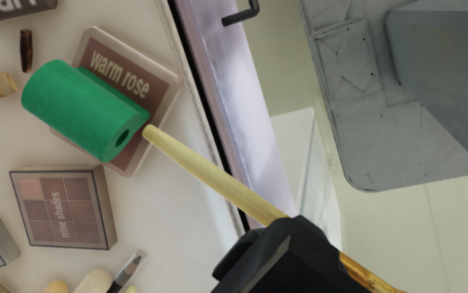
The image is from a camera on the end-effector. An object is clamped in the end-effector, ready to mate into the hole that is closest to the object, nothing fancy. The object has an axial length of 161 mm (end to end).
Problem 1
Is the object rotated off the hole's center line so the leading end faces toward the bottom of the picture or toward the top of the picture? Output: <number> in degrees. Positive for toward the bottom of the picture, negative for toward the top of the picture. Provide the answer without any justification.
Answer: 0
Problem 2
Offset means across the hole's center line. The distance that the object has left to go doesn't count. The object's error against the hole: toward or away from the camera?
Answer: Away
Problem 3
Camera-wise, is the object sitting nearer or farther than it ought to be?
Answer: farther
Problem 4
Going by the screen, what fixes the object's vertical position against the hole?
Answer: Bring it lower
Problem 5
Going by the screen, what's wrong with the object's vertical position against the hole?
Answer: It's high
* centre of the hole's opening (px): (122, 138)
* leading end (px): (145, 129)
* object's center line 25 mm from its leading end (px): (187, 157)
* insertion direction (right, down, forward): [-0.83, -0.56, 0.00]
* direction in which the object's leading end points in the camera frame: [-0.83, -0.56, 0.00]
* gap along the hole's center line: 5.3 mm
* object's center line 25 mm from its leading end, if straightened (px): (187, 157)
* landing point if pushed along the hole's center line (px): (136, 122)
